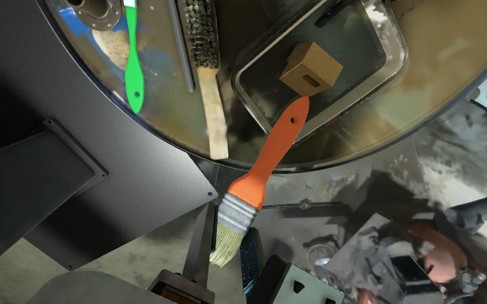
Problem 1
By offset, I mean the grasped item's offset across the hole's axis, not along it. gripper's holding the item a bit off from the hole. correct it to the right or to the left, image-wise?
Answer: to the left
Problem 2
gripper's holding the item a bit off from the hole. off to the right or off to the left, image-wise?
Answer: to the right
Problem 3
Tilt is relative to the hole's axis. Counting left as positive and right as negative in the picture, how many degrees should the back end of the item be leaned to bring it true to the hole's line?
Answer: -2°
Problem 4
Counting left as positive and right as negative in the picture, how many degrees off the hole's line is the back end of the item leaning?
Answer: 2°
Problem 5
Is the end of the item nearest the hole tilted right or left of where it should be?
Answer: right
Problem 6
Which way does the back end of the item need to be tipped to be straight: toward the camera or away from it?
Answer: The back end needs to be tipped toward the camera.
